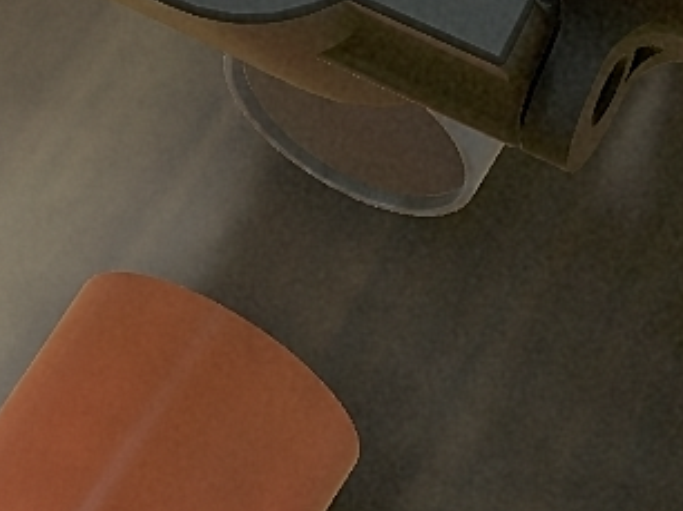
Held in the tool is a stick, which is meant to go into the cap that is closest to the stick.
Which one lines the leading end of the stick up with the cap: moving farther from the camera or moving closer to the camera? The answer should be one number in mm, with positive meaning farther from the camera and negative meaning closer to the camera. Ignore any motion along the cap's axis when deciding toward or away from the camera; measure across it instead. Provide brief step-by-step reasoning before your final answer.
Leading end at [346, 125], cap at [218, 374]
Gap along the axis ≈ 23.1 mm
Pushed straight in, it lands at [208, 333]
Its miss has a component of 28.2 px closer to the camera
Scale that way ≈ 4.35 px/mm
Offset = 28.2 / 4.35 = 6.5 mm
Final answer: 6.5
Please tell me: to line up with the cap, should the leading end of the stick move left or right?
Right
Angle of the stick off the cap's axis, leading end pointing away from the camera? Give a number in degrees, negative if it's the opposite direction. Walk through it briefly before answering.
Leading end at [346, 125]
10 mm back along its center line: [401, 39]
If it were straight, that would be at [402, 39]
The difference has a component of 0.1 px farther from the camera
At about 5.52 px/mm, that's 0.1 / 5.52 = 0.0 mm
Its rear end leans asin(0.0 / 10) = 0° that way
Final answer: 0
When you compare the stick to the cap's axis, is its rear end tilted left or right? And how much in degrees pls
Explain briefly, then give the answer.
Leading end at [346, 125]
10 mm back along its center line: [401, 39]
If it were straight, that would be at [402, 39]
The difference has a component of 1.2 px left
At about 11.51 px/mm, that's 1.2 / 11.51 = 0.1 mm
Its rear end leans asin(0.1 / 10) = 1° that way, so its leading end points right
Final answer: Left, 1°
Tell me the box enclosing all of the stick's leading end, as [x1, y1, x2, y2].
[222, 29, 474, 217]
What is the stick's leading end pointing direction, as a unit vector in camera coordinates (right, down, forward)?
[-0.53, 0.75, -0.38]
